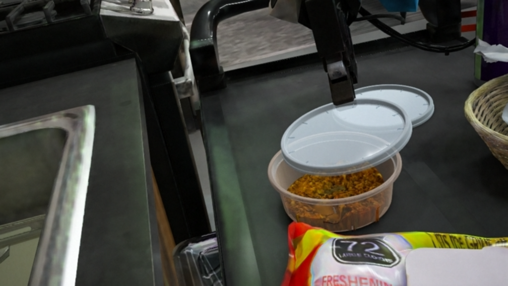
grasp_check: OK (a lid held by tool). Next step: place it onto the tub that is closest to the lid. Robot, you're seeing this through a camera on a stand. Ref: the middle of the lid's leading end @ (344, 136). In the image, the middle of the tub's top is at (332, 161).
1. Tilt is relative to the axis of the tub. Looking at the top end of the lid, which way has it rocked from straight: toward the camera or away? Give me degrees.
Toward the camera, 2.4°

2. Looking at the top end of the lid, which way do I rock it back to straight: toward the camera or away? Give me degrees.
Away from the camera, 2.4°

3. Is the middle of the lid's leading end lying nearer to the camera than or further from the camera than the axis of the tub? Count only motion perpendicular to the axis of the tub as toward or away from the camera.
further

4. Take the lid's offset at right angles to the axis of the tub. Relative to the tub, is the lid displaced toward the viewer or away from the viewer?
Away from the viewer

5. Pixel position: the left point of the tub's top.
(267, 167)

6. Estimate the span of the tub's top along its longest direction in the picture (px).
134

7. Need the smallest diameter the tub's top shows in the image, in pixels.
68

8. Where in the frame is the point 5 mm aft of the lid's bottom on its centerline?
(343, 132)

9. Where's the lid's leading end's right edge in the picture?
(411, 122)

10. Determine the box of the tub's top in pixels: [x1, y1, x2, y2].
[267, 131, 400, 199]

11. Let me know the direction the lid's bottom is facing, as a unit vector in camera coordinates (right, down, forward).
[0.29, 0.83, 0.47]

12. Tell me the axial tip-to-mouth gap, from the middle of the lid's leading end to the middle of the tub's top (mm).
11

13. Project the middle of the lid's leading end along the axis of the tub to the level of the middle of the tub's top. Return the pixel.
(345, 147)
